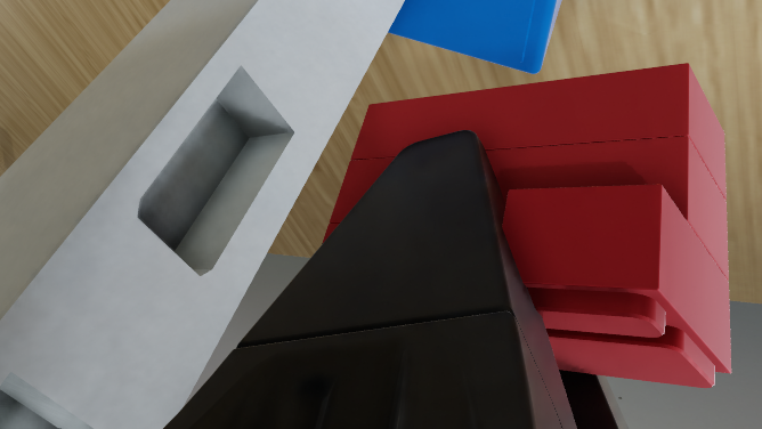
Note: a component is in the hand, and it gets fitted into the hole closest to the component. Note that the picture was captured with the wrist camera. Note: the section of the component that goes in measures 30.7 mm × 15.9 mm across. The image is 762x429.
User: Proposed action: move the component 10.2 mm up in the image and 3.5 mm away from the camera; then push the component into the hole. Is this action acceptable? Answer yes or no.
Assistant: No. Tilt the component's rear end 2 deg away from the camera, pivoting on its leading end. Turn it 12 deg clockwise, as seen from its rear end. Then make that move, and guide it straight in.
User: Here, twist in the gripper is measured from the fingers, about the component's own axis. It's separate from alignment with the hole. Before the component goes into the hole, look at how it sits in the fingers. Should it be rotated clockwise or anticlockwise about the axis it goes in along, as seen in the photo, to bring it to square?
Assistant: It should be rotated clockwise.
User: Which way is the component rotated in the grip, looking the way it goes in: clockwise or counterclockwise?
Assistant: counterclockwise
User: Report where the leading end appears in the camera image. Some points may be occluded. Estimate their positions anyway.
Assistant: (369, 221)
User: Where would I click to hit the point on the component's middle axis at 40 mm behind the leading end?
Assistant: (637, 219)
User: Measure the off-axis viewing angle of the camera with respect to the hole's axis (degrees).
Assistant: 41 deg
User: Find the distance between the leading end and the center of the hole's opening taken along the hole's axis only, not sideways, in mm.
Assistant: 35.5 mm
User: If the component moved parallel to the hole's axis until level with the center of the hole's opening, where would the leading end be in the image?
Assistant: (207, 226)
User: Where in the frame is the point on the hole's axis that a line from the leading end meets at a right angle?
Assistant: (381, 150)
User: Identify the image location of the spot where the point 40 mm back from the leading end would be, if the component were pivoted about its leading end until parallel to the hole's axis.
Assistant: (641, 211)
